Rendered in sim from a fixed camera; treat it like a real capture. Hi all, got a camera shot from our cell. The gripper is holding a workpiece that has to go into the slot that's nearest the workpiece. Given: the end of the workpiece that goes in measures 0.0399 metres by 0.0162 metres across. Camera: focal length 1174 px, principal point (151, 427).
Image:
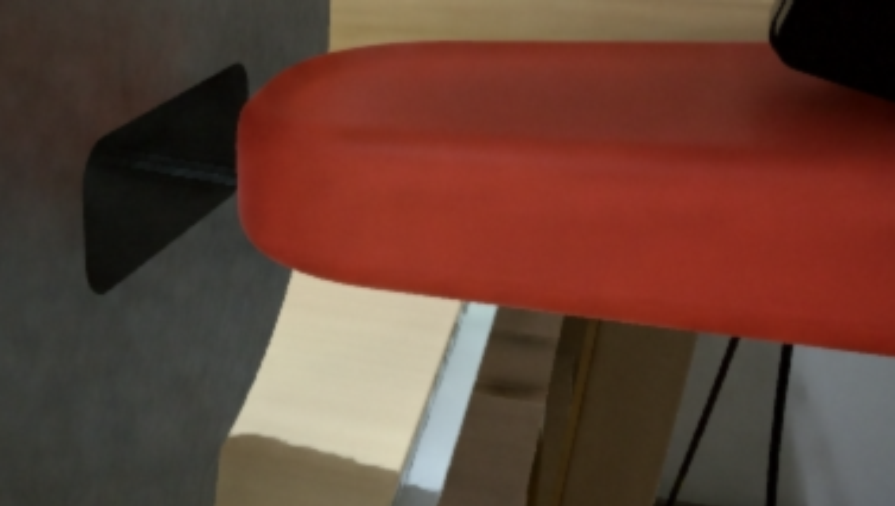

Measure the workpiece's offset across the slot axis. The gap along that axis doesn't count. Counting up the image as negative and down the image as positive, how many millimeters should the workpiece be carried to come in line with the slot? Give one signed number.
+4 mm

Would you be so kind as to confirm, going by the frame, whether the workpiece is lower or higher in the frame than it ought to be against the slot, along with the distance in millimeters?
Higher, 4 mm

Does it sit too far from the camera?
No.

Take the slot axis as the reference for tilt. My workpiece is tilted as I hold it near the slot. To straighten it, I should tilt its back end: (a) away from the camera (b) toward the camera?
b

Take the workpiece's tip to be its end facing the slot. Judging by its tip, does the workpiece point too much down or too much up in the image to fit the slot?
down

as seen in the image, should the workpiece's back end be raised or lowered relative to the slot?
it should be lowered.

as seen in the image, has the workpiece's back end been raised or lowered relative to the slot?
it's been raised.
